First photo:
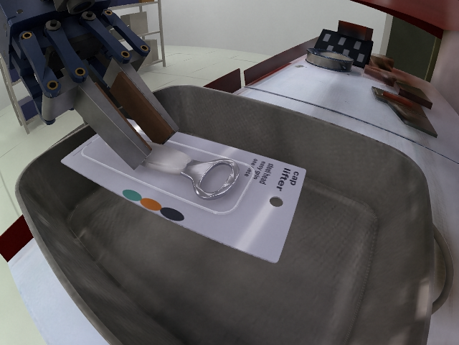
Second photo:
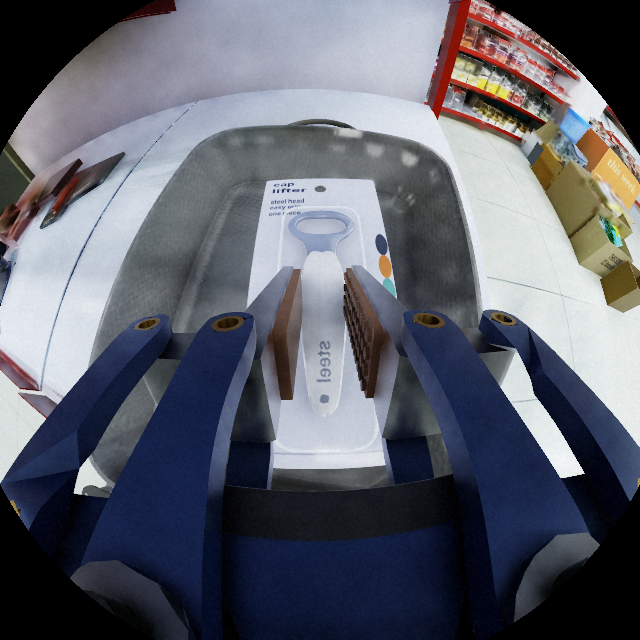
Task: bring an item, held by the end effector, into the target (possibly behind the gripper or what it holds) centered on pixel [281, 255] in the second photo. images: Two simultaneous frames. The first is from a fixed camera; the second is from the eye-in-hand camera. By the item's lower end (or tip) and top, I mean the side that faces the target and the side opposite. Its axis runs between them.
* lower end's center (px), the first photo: (168, 165)
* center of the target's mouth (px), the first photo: (217, 166)
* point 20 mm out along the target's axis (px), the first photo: (217, 141)
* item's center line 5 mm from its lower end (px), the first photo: (167, 158)
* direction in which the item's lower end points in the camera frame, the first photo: [-0.04, 0.75, 0.66]
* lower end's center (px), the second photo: (322, 285)
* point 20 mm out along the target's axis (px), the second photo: (276, 232)
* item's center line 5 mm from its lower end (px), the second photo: (322, 280)
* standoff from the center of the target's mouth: 9.3 mm
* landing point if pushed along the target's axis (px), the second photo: (322, 294)
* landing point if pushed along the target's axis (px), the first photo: (170, 176)

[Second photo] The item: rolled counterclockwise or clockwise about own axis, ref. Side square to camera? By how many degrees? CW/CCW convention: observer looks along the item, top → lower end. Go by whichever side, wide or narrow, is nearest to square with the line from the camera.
counterclockwise, 2 degrees

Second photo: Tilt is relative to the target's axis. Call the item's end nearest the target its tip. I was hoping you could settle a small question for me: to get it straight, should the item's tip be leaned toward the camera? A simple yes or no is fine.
No

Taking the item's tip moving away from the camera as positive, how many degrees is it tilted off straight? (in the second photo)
-2°

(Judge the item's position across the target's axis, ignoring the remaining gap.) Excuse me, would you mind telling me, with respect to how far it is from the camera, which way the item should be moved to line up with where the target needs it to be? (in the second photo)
Farther from the camera

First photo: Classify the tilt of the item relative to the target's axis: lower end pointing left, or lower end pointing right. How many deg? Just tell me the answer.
left, 1 degree
